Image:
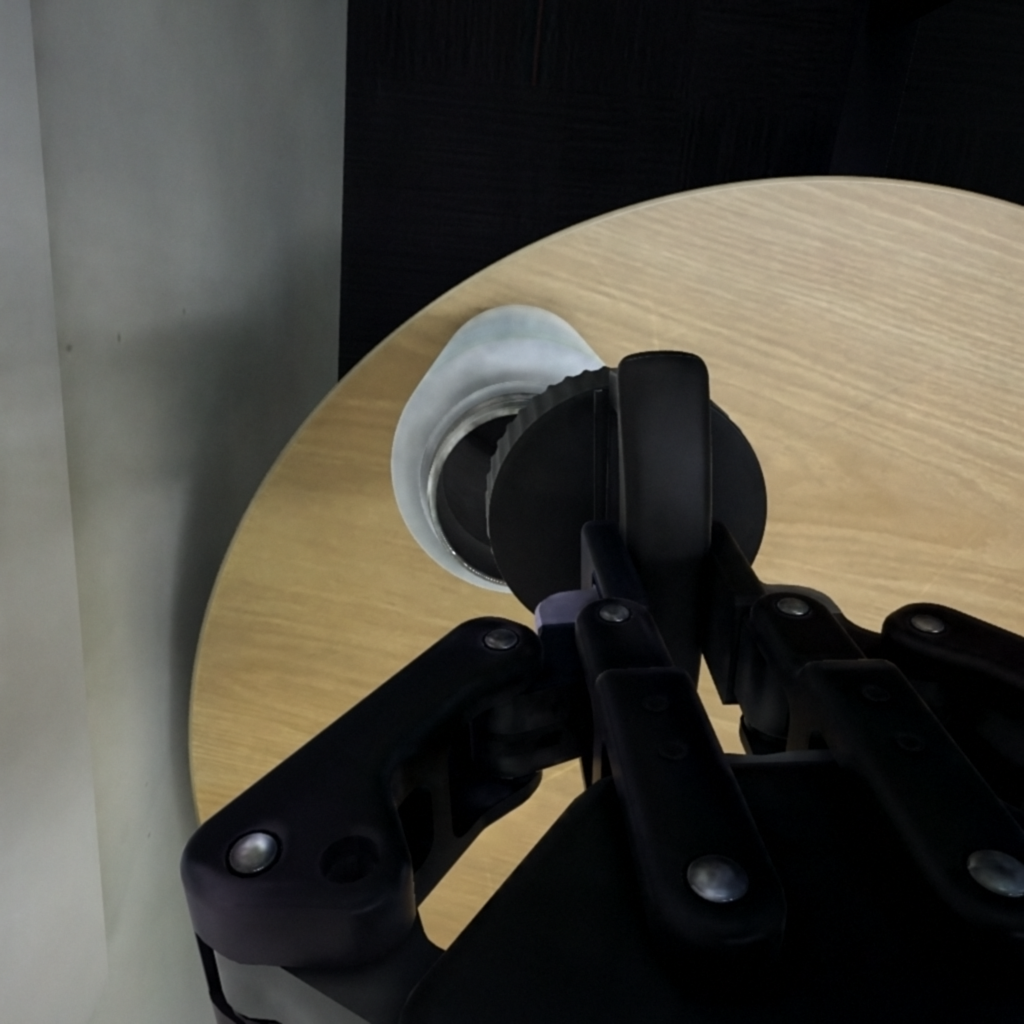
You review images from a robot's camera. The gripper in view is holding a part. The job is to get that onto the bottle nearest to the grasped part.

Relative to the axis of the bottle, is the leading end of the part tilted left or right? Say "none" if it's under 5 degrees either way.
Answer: none
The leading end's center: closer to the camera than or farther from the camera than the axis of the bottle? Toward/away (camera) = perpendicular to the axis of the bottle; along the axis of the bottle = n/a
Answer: closer
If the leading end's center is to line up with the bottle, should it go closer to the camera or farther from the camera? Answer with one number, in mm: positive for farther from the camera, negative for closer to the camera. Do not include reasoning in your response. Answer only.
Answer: +4.8
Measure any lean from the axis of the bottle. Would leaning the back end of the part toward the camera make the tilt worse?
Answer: No
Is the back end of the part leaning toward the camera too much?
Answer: No
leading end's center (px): (615, 493)
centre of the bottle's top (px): (522, 501)
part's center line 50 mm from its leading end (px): (651, 572)
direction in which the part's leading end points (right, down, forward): [-0.03, -0.35, 0.94]
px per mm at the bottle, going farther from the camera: 3.2
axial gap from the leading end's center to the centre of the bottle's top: 28.7 mm
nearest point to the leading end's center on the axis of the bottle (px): (524, 531)
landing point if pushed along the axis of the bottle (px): (603, 467)
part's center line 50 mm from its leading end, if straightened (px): (644, 559)
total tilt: 4 degrees
